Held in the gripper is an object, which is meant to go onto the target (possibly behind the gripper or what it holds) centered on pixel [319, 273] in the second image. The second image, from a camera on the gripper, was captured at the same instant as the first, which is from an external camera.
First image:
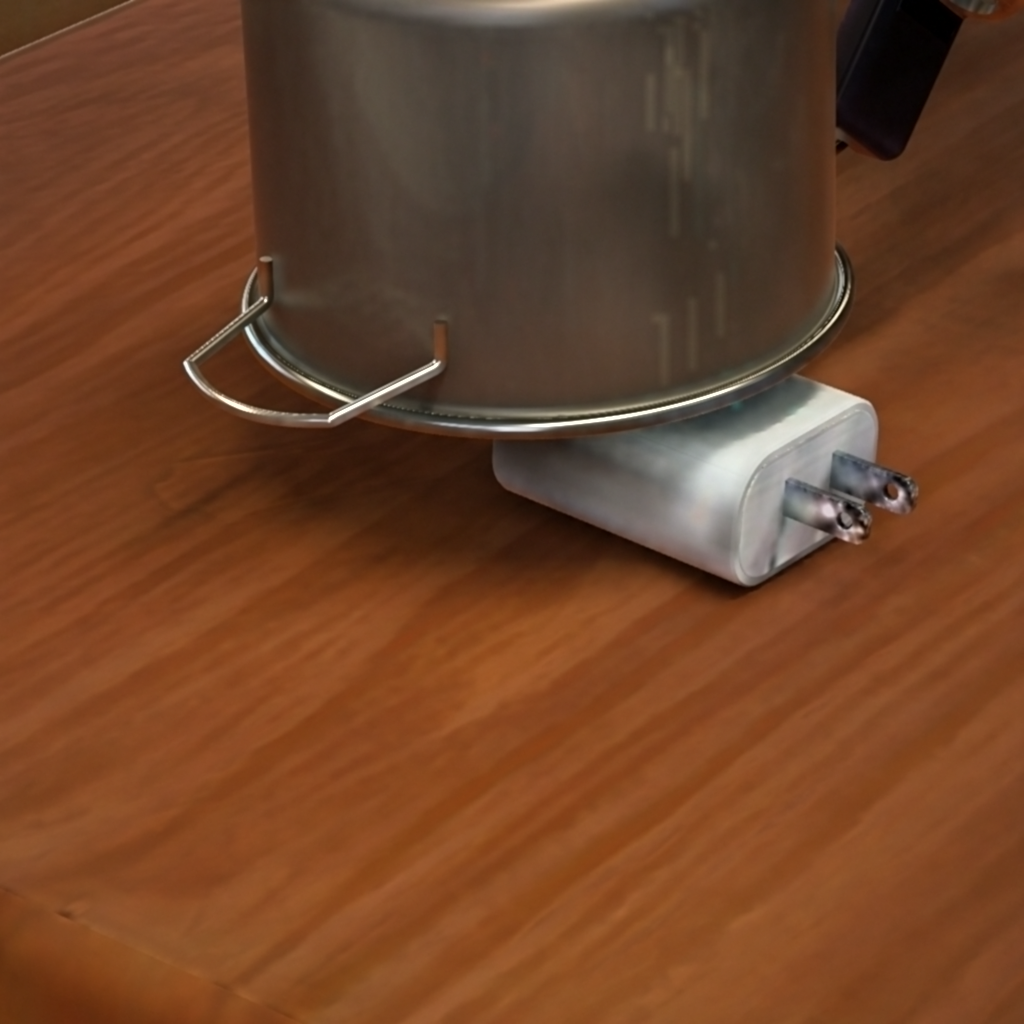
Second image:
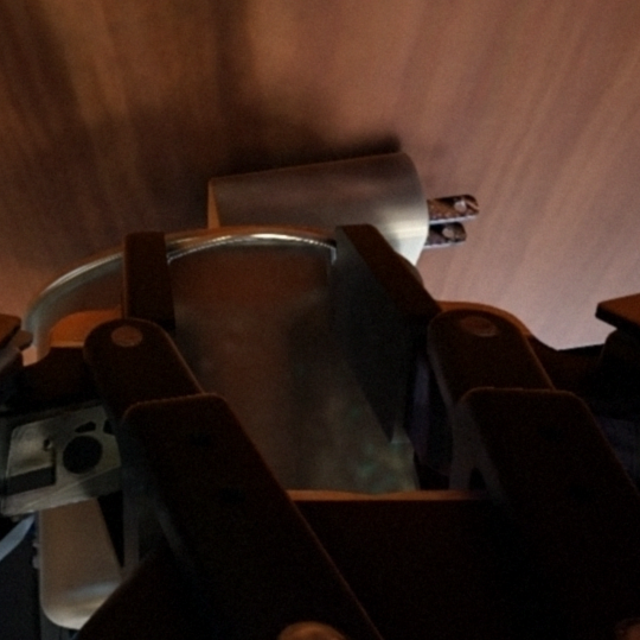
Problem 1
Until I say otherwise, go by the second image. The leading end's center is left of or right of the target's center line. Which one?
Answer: Left
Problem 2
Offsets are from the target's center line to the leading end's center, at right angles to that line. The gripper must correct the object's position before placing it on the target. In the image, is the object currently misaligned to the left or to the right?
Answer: To the left
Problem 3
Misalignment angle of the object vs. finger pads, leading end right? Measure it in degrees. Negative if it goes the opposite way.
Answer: -1
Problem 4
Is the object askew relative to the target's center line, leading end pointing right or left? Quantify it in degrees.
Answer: 4° right
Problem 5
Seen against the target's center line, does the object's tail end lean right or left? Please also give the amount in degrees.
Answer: 4° left
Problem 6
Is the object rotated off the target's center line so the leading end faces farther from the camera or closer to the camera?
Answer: Closer
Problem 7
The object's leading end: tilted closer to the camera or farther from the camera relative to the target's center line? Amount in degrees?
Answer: 3° closer
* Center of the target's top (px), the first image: (689, 378)
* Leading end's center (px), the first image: (547, 300)
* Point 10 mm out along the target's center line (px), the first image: (693, 320)
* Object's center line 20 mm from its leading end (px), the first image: (543, 184)
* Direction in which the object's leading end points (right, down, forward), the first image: [0.04, 0.88, 0.48]
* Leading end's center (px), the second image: (216, 314)
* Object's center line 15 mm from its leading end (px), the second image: (223, 372)
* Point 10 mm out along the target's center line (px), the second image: (328, 310)
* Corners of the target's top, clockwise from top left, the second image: (222, 257), (432, 230), (407, 288), (220, 311)
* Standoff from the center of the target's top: 6.0 mm
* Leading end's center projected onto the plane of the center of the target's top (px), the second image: (212, 292)
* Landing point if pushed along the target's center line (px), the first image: (545, 334)
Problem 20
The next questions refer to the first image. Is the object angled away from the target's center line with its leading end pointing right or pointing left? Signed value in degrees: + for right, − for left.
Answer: 5
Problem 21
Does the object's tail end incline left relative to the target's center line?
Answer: Yes
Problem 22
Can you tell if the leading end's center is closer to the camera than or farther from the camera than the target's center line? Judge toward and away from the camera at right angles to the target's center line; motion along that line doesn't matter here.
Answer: Farther
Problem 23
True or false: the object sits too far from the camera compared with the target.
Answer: True
